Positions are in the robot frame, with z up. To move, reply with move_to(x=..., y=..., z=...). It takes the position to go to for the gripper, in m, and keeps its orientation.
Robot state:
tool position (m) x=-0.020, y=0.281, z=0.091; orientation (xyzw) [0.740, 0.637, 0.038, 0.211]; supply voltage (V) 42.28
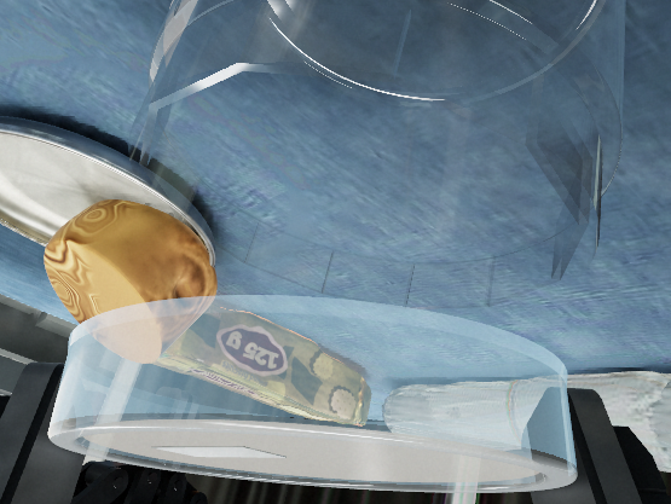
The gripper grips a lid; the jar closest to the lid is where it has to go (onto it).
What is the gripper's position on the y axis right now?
0.281

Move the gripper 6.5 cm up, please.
move_to(x=-0.020, y=0.281, z=0.156)

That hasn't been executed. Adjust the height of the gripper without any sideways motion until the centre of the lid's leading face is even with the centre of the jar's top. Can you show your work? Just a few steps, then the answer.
Now at x=-0.020, y=0.281, z=0.091
Move by x=0.000, y=0.000, z=-0.025
x: -0.020 + 0.000 = -0.020
y: 0.281 + 0.000 = 0.281
z: 0.091 - 0.025 = 0.066
Final answer: move_to(x=-0.020, y=0.281, z=0.066)
